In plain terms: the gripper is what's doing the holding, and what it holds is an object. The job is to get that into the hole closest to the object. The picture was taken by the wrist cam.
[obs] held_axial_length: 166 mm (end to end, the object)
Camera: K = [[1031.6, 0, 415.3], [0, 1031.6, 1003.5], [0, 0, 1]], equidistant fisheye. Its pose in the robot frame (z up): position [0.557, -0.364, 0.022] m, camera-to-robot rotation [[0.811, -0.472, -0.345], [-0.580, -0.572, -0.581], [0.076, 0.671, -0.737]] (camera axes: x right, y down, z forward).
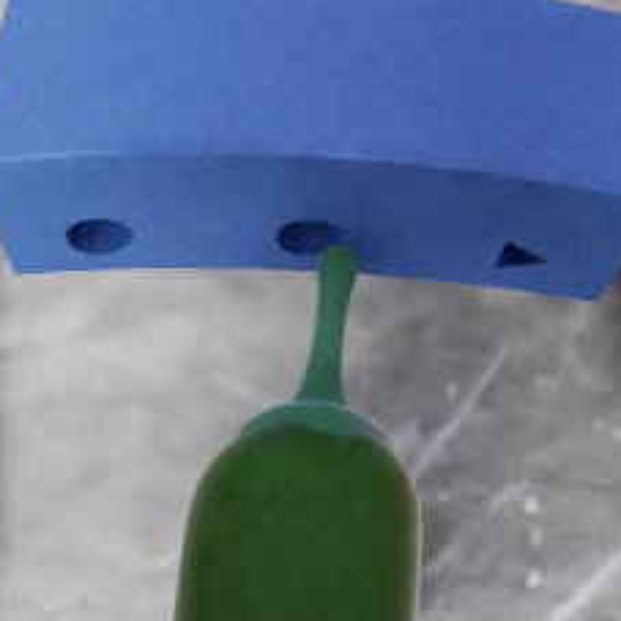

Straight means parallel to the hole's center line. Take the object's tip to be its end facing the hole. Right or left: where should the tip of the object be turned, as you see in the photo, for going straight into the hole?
left

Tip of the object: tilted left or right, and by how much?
Right by 3°

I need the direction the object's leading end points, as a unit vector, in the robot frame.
[0.59, 0.62, -0.52]

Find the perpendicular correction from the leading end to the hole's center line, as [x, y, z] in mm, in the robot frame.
[-2.8, 2.6, 0.4]

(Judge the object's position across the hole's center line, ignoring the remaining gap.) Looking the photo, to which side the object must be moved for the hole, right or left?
Left

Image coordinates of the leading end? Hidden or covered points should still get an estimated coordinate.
(339, 253)

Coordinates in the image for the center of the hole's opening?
(309, 238)

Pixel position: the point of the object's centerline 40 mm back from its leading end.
(308, 543)

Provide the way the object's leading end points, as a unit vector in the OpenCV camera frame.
[0.08, -0.98, -0.18]

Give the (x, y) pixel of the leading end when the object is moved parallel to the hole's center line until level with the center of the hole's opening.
(340, 240)
